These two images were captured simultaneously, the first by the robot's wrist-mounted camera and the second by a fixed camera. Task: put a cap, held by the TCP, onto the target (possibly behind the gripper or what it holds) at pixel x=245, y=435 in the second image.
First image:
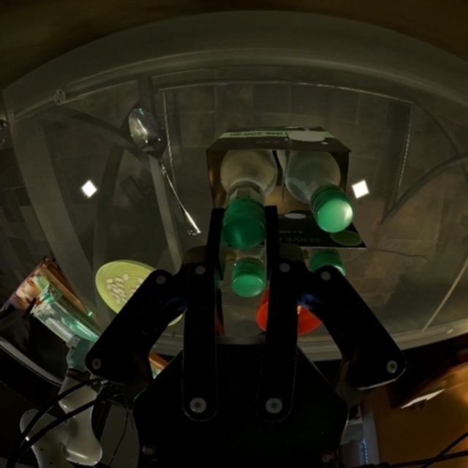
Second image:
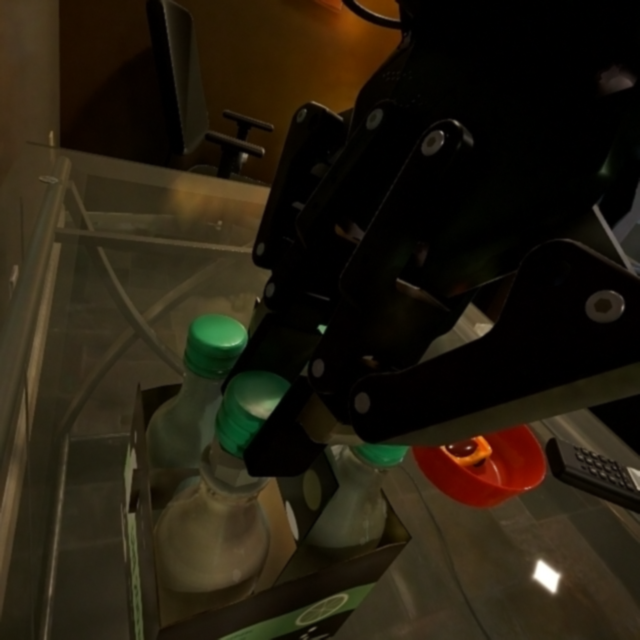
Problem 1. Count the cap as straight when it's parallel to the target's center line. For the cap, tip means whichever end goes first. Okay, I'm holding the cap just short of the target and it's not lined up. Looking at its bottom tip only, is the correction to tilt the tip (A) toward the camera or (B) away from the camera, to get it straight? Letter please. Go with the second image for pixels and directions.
B
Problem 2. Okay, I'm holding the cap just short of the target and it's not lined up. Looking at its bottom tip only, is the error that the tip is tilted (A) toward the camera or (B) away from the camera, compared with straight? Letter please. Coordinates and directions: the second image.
A
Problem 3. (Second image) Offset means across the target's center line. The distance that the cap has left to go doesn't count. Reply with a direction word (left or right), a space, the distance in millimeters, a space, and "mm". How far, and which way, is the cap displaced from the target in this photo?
right 1.3 mm
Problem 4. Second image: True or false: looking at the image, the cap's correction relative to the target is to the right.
False
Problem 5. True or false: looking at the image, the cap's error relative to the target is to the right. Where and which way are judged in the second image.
True
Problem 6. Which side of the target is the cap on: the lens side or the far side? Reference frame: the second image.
the far side
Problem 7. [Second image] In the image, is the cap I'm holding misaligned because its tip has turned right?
No
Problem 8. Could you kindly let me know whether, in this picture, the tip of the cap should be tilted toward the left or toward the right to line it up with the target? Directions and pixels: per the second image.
The tip should be tilted toward the right.
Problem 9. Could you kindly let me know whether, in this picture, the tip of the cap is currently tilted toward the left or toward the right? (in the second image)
The tip is tilted toward the left.
